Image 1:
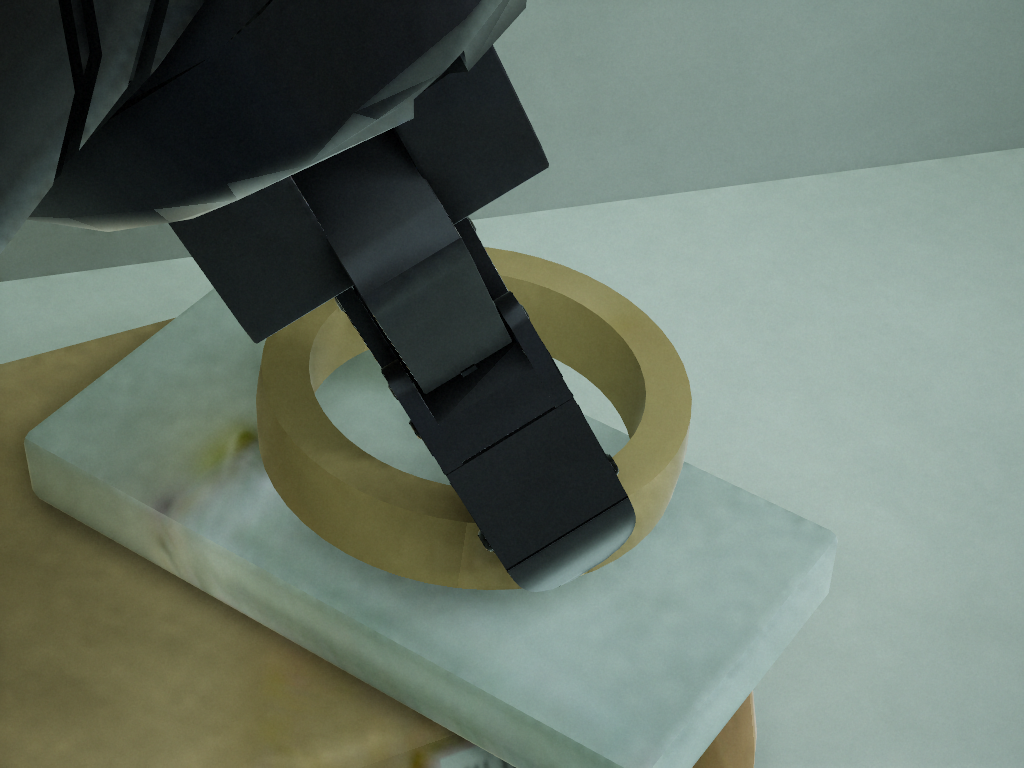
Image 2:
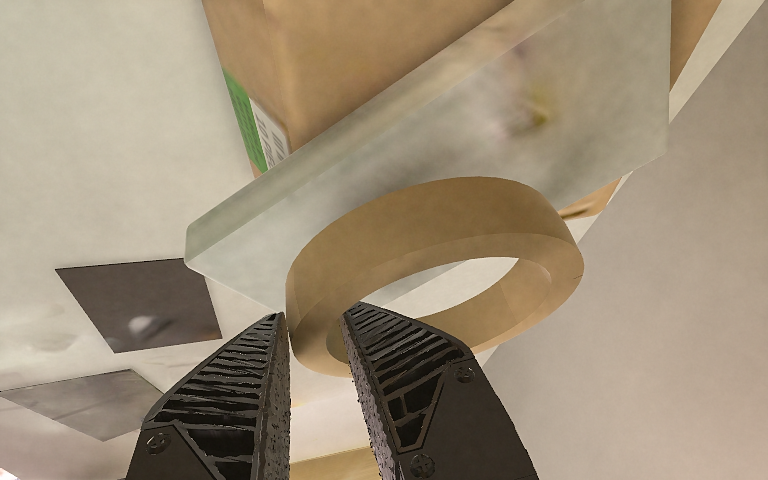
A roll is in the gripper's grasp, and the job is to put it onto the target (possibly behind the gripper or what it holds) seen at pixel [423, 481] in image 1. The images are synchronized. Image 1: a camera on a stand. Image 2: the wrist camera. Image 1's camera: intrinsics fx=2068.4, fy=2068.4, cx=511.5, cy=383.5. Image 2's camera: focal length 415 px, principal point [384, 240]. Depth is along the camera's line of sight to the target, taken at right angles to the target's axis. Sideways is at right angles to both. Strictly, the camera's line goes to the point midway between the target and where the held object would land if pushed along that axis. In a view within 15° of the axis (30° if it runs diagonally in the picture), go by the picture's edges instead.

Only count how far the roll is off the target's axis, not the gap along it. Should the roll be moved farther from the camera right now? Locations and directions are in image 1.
Yes
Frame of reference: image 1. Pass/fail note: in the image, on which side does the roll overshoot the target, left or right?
Right
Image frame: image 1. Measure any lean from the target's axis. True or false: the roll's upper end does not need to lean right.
true
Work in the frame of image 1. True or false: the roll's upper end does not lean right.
false
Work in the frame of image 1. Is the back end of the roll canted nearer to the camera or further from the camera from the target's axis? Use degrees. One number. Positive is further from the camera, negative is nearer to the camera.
1
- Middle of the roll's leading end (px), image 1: [468, 439]
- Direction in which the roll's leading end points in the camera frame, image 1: [-0.13, 0.76, 0.64]
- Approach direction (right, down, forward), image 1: [-0.02, 0.75, 0.66]
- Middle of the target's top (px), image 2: [442, 206]
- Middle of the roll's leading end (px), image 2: [423, 272]
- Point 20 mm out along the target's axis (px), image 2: [461, 243]
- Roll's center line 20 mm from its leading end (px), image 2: [439, 323]
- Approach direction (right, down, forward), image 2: [-0.25, -0.73, 0.64]
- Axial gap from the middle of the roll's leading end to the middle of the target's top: 0.026 m
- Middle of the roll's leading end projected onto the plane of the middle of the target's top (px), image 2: [403, 221]
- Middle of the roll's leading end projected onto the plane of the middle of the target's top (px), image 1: [468, 518]
